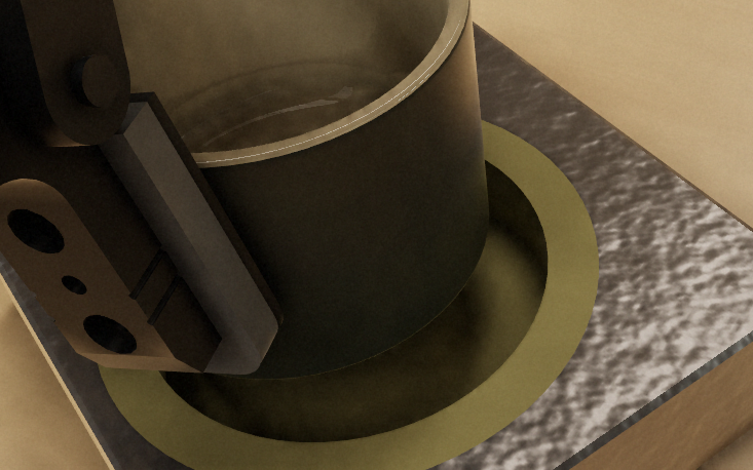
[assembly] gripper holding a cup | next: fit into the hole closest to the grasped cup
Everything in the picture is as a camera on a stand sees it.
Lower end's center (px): (300, 231)
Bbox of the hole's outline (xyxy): [143, 133, 546, 441]
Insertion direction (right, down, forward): [0.13, 0.74, 0.66]
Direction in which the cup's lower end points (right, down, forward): [0.12, 0.75, 0.65]
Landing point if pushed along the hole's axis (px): (303, 240)
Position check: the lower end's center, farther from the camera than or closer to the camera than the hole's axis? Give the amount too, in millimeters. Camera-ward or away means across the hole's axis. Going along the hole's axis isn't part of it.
Farther, 7.6 mm
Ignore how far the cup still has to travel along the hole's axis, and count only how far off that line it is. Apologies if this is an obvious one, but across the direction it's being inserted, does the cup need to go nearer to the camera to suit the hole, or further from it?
nearer
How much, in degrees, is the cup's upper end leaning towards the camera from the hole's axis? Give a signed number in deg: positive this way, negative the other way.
-1
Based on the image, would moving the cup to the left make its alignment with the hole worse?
Yes
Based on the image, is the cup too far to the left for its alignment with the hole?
Yes
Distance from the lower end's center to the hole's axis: 8.9 mm
